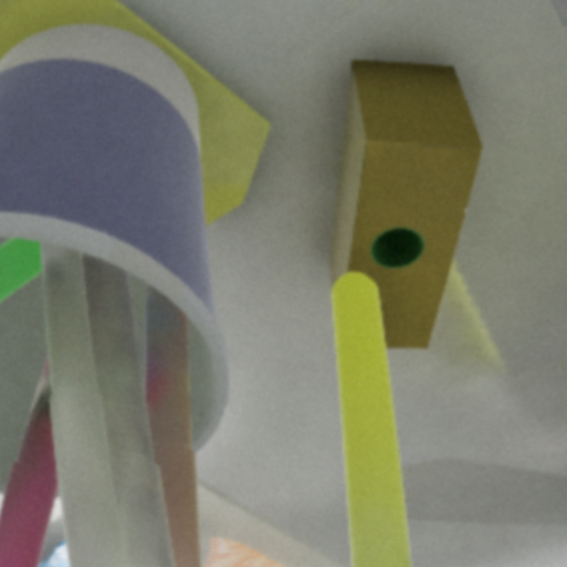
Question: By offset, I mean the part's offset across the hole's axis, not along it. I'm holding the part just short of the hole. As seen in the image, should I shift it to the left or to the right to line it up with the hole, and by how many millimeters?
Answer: To the right, 12.1 mm

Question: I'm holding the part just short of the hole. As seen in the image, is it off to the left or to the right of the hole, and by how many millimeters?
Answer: To the left, 12.1 mm

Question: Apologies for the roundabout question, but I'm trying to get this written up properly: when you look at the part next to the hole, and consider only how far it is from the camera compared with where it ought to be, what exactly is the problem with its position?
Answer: It's too close to the camera

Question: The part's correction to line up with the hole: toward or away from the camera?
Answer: Away

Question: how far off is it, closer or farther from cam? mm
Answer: closer, 11.6 mm
